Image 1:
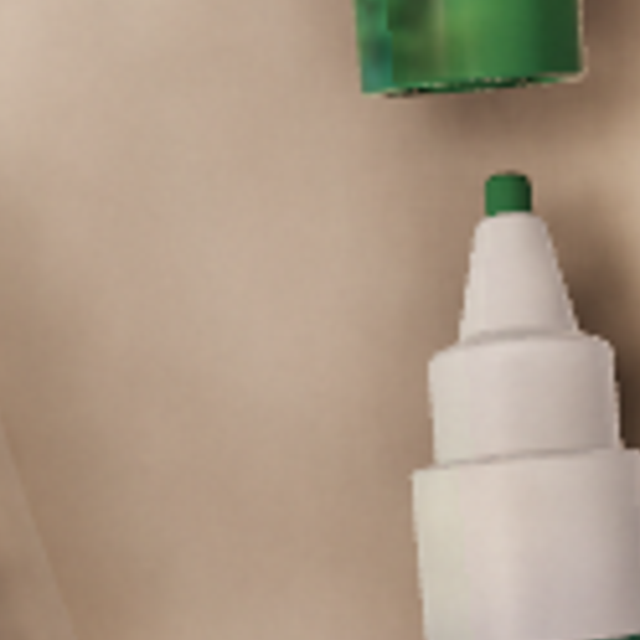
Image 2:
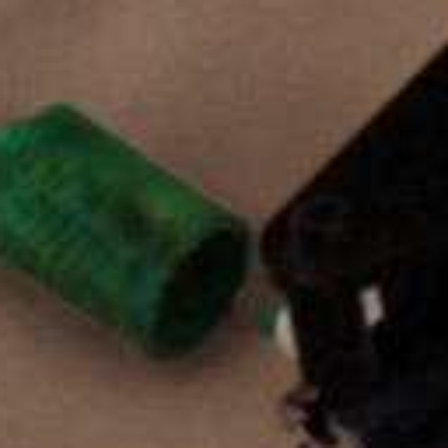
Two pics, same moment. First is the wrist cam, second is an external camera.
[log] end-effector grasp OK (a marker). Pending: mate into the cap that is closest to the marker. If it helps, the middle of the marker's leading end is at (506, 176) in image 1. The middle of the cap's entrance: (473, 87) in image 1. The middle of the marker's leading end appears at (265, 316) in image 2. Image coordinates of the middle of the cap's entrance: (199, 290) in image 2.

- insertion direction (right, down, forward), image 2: [-0.75, -0.48, 0.46]
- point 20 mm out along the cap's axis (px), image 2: (351, 389)
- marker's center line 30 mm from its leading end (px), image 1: (539, 573)
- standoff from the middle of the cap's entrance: 7.1 mm
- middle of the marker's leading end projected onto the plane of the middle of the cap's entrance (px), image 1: (499, 84)

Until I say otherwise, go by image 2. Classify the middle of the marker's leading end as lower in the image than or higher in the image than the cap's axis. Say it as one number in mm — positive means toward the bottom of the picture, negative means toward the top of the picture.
-1.4

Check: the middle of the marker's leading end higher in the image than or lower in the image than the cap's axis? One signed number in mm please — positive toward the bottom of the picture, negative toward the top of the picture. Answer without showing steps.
-1.4
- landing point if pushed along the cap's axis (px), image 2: (212, 281)

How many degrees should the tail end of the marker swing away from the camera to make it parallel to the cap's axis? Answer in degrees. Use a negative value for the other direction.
16.0

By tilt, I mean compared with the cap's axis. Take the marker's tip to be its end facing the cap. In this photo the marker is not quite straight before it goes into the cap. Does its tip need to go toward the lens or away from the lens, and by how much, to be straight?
Toward the lens, 16.0°
